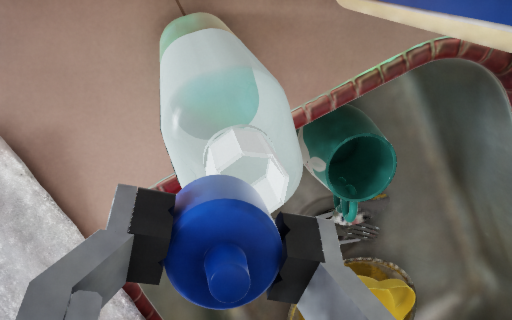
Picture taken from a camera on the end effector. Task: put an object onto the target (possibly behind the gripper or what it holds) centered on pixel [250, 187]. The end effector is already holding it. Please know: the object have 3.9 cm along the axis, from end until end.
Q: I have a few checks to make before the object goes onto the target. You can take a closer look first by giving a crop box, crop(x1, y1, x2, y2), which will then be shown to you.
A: crop(10, 30, 300, 320)
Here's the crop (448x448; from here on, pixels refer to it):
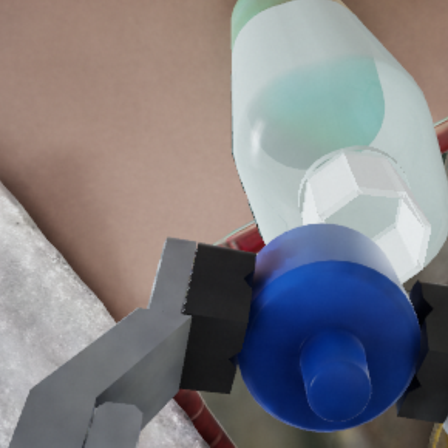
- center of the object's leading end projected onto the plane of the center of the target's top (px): (317, 283)
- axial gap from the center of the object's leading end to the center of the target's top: 5.5 mm
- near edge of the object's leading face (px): (297, 225)
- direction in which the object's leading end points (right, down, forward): [-0.14, -0.23, 0.96]
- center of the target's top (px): (372, 243)
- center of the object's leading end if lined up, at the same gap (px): (377, 255)
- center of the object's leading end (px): (320, 297)
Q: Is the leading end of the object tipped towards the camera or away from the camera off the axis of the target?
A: away
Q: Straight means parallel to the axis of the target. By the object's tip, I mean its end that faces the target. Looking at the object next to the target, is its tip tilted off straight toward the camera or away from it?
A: Its tip is tilted off away from the camera.
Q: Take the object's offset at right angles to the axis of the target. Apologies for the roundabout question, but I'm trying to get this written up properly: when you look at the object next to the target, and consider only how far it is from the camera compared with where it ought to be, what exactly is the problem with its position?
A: It's too far from the camera
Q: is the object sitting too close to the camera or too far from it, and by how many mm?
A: too far from the camera, 4.8 mm
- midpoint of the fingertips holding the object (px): (329, 286)
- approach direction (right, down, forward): [-0.18, -0.37, 0.91]
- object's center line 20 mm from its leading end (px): (329, 341)
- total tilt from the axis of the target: 9 degrees
